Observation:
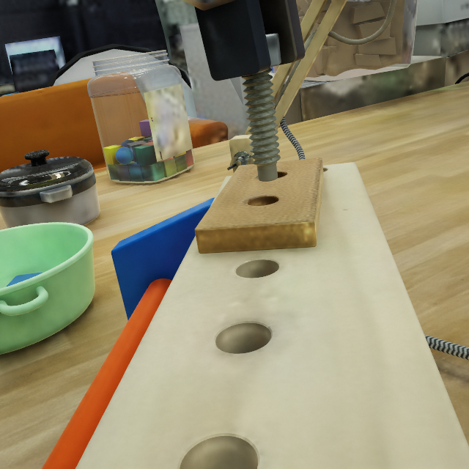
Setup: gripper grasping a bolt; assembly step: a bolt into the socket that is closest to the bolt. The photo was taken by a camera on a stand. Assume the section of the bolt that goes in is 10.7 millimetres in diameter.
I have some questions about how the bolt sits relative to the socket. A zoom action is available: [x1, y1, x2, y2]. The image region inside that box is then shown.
[190, 70, 370, 250]
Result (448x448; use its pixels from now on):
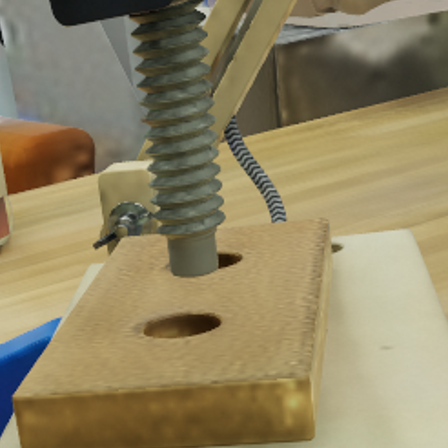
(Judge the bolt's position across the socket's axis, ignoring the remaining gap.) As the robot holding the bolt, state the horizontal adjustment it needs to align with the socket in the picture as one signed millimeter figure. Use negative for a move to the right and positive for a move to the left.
+3.0 mm
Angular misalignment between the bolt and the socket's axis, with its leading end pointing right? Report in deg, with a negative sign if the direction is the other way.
-1
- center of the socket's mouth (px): x=182, y=324
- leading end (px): x=194, y=271
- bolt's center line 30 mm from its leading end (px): x=173, y=71
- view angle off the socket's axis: 73 deg
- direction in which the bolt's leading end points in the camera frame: [0.13, 0.92, 0.36]
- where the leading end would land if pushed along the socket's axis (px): x=200, y=320
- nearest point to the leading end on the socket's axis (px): x=175, y=275
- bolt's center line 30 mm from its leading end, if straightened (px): x=170, y=72
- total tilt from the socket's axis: 1 deg
